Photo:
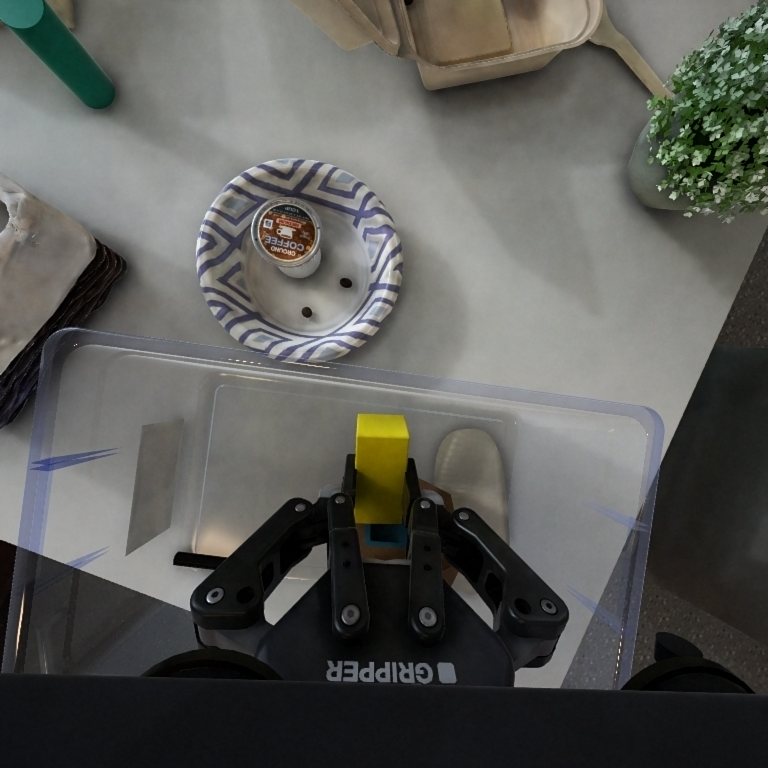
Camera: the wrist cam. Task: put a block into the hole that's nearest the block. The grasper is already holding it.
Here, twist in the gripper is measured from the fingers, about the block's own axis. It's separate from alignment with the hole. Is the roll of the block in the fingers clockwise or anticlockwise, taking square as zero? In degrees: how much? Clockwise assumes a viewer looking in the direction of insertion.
1 deg anticlockwise

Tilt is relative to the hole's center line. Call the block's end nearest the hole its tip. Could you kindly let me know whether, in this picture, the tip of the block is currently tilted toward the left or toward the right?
The tip is tilted toward the right.

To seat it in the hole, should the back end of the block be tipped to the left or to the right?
right

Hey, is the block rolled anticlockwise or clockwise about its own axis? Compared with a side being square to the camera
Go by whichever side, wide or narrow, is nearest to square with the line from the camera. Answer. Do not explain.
Anticlockwise

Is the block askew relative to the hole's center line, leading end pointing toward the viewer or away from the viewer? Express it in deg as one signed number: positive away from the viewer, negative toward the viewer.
-12

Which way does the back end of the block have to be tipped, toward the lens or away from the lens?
Toward the lens

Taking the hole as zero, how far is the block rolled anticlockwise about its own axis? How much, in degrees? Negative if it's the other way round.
0

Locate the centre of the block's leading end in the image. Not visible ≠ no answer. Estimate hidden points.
(376, 508)

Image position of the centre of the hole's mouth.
(396, 517)

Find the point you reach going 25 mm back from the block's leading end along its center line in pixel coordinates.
(378, 475)

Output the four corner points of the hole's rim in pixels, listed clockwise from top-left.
(371, 494), (419, 498), (426, 544), (370, 540)

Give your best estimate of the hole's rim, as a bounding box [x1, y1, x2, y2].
[370, 494, 426, 544]

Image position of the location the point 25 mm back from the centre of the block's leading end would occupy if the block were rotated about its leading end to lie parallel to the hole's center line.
(382, 481)

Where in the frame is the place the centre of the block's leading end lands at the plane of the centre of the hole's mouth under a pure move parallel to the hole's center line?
(375, 515)

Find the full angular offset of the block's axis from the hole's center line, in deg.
14
